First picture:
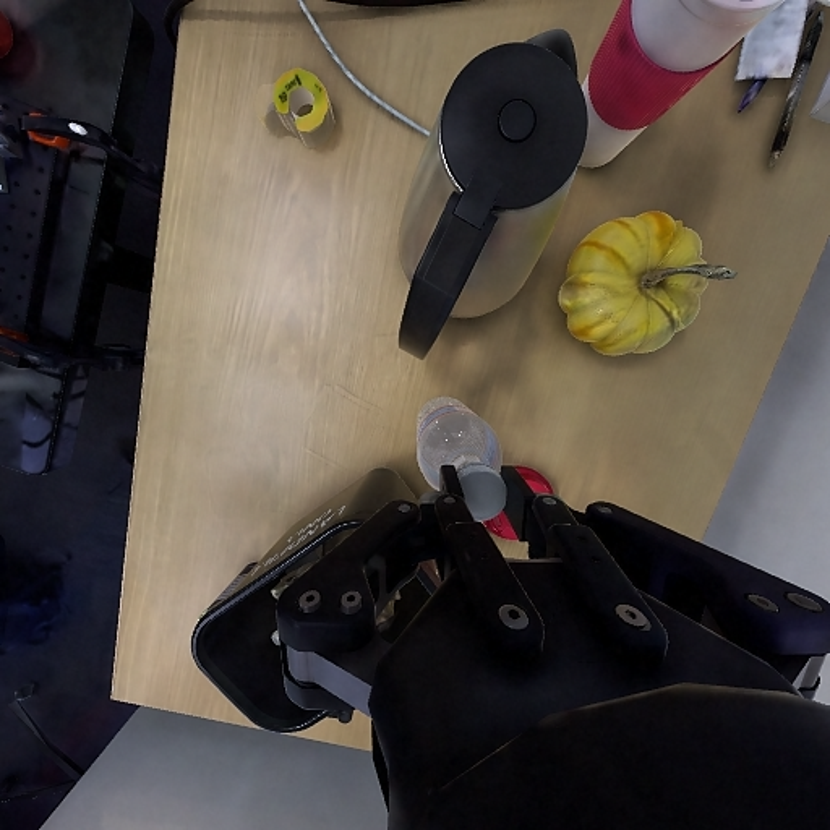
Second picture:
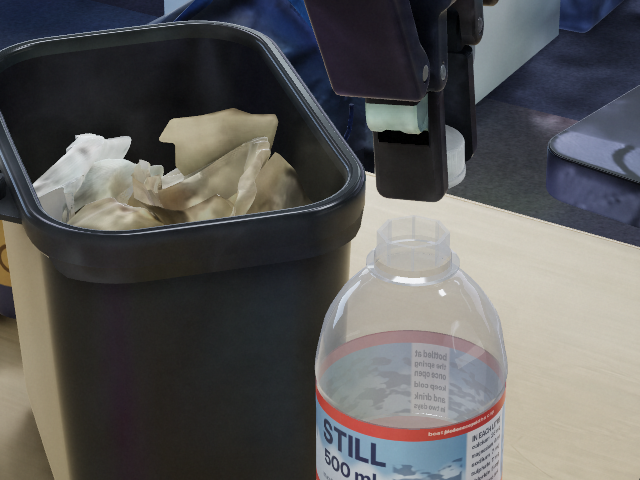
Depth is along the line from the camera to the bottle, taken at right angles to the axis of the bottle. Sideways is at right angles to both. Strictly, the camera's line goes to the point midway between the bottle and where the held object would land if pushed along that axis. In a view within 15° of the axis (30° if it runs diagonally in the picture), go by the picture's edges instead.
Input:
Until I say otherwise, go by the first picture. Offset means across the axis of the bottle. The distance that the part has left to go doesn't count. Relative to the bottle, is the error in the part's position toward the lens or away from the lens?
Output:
Toward the lens
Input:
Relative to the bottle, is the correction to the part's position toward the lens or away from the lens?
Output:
Away from the lens
